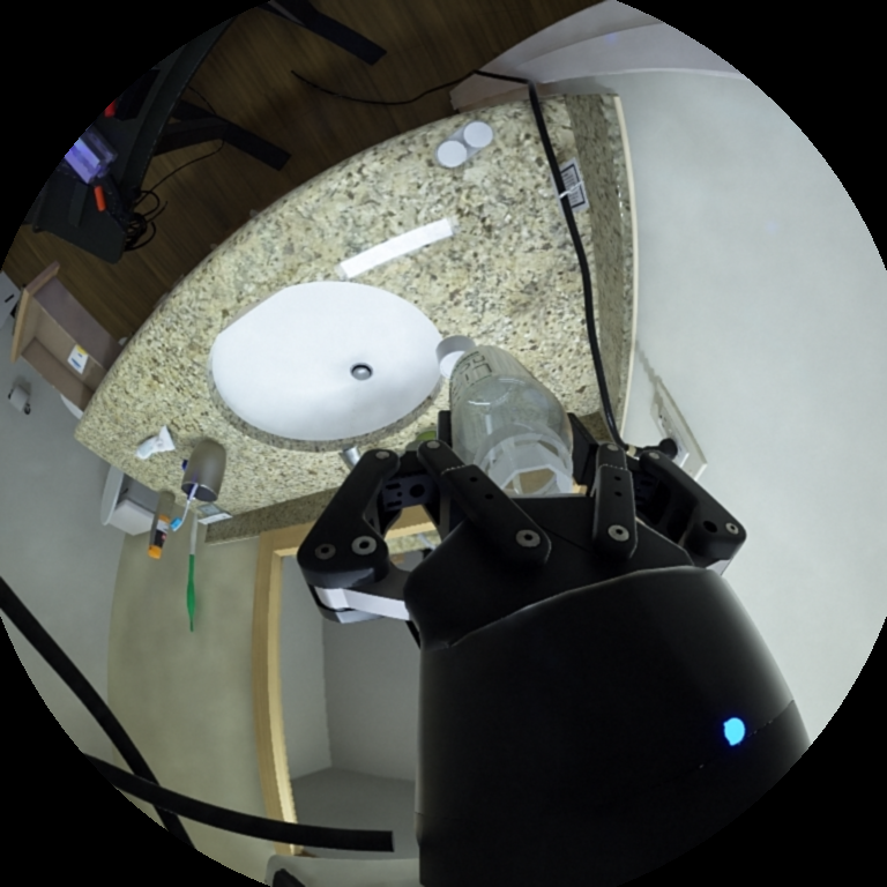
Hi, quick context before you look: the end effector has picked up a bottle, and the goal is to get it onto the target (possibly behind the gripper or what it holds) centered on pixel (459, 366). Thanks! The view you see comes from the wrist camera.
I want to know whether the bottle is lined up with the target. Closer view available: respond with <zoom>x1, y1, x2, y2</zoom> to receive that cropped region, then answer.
<zoom>360, 300, 580, 520</zoom>
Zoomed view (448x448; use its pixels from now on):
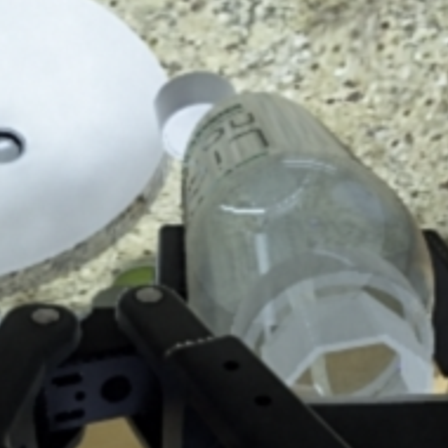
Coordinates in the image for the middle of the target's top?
(201, 134)
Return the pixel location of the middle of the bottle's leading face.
(255, 160)
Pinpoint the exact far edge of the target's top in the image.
(209, 162)
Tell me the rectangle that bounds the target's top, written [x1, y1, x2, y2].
[161, 103, 241, 163]
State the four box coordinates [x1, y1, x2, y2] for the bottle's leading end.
[185, 91, 324, 225]
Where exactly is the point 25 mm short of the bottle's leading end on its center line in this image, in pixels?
(263, 179)
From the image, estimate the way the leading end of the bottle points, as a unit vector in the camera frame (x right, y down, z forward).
[0.01, -0.45, 0.89]
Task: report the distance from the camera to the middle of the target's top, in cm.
27.6 cm
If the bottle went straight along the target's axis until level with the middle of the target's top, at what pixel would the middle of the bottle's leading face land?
(246, 124)
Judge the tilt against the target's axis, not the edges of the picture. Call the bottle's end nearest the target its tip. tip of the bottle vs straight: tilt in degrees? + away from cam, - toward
+29°
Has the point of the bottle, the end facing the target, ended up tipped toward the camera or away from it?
Away from it
